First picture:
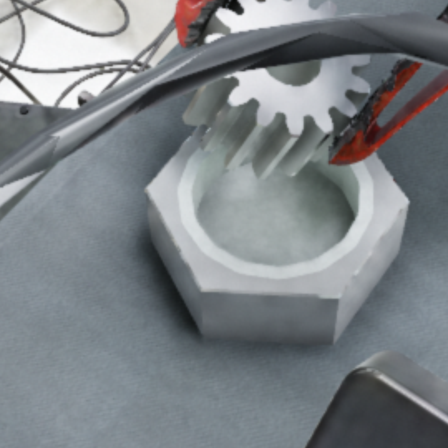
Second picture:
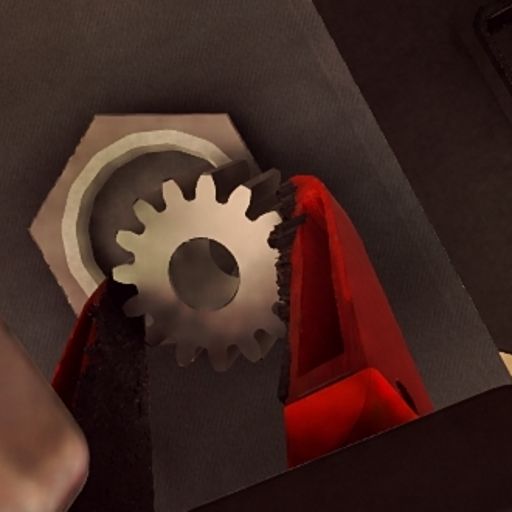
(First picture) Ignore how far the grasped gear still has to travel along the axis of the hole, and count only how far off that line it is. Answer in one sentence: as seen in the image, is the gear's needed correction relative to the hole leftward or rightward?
Its needed correction is rightward.
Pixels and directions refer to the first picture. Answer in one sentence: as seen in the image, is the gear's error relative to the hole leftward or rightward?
Its error is leftward.
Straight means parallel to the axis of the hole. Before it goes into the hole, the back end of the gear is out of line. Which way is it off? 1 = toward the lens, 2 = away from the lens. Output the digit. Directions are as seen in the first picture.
1
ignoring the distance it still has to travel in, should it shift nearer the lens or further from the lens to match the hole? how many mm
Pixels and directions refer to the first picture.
nearer the lens, 20.1 mm
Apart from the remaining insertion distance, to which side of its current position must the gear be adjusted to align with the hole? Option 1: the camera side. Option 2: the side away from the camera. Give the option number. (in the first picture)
1
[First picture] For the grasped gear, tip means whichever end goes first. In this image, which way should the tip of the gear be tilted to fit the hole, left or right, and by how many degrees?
Right, 18.6 degrees
